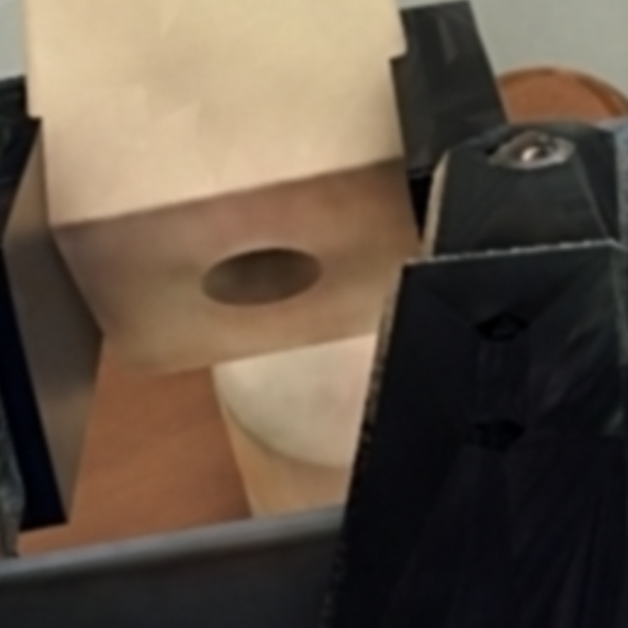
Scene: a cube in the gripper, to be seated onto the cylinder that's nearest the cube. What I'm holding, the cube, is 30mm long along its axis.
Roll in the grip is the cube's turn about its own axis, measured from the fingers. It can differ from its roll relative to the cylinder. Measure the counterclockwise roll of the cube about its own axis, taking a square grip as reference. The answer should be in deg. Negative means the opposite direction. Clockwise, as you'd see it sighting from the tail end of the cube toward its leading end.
1
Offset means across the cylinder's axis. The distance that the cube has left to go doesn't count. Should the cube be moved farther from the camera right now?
Yes
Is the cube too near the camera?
Yes
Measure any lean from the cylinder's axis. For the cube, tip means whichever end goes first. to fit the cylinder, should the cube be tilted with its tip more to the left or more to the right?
left
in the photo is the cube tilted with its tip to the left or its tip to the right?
right
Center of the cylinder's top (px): (338, 333)
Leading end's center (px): (269, 208)
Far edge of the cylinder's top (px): (317, 212)
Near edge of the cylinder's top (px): (361, 465)
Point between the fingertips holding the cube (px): (247, 148)
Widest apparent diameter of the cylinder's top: 266 px
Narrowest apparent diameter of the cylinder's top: 252 px
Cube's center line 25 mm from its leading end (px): (220, 66)
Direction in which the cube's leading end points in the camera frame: [0.16, 0.60, 0.78]
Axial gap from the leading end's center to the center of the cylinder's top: 41.0 mm
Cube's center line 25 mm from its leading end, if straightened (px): (242, 67)
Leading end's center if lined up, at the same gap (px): (312, 155)
